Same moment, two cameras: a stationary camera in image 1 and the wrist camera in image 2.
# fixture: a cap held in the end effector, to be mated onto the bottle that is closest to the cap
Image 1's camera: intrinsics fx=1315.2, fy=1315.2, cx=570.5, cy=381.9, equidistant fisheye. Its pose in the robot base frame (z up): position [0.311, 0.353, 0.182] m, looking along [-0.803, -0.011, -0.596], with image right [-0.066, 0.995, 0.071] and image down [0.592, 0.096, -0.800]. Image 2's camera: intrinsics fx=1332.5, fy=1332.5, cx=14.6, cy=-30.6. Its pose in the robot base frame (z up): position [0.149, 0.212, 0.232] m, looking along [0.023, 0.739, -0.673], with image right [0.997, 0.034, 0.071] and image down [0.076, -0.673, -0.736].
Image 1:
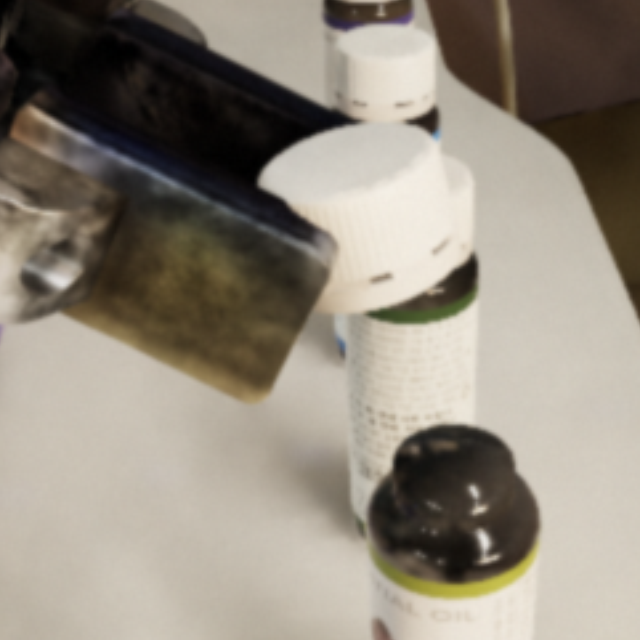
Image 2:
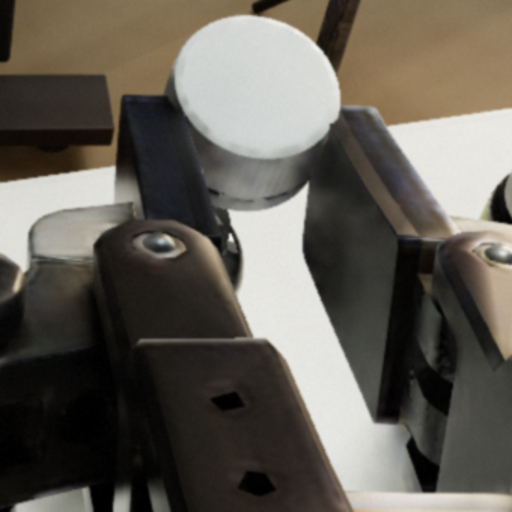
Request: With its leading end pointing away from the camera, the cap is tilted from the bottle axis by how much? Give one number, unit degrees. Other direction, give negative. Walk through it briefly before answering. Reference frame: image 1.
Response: Leading end at (371, 265)
10 mm back along its center line: (352, 189)
If it were straight, that would be at (371, 189)
The difference has a component of 2.3 px away from the camera
At about 4.25 px/mm, that's 2.3 / 4.25 = 0.5 mm
Its rear end leans asin(0.5 / 10) = 3° that way, so its leading end points towards the camera
So: -3
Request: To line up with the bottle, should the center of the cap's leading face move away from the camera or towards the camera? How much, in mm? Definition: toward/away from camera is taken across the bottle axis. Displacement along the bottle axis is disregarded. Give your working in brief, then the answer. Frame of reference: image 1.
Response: Image 1: leading end at (371, 265), bottle at (454, 462)
Image 2: leading end at (236, 137), bottle at (178, 217)
Let g be the gap along the axis, d the offset away from image 1's camera, and s the offset to the right in image 1
s ≈ -10.1 mm
In image 1 it looks 22.6 mm out along the axis: 0.76 g + 0.65 d + 0.03 s = 22.6
In image 2 it looks 4.8 mm across the axis (right is positive): -0.92 d - 0.4 s = 4.8
Solving: g = 30.8 mm, d = -0.8 mm
So: away, 0.8 mm
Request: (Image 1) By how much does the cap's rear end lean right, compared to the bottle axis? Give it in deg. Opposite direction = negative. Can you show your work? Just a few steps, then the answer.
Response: Leading end at (371, 265)
10 mm back along its center line: (352, 189)
If it were straight, that would be at (371, 189)
The difference has a component of 18.8 px left
At about 8.87 px/mm, that's 18.8 / 8.87 = 2.1 mm
Its rear end leans asin(2.1 / 10) = 12° that way, so its leading end points right
So: -12
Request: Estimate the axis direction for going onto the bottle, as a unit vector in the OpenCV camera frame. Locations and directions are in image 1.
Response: [-0.07, 0.80, 0.60]
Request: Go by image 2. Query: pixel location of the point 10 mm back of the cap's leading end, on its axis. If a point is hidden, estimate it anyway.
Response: (251, 99)
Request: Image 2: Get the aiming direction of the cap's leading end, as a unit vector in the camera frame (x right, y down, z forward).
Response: [-0.04, 0.57, 0.82]
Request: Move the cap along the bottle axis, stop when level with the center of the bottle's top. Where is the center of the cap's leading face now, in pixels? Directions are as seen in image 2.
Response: (198, 273)
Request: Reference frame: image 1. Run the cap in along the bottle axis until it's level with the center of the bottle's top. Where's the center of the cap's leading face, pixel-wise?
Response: (376, 466)
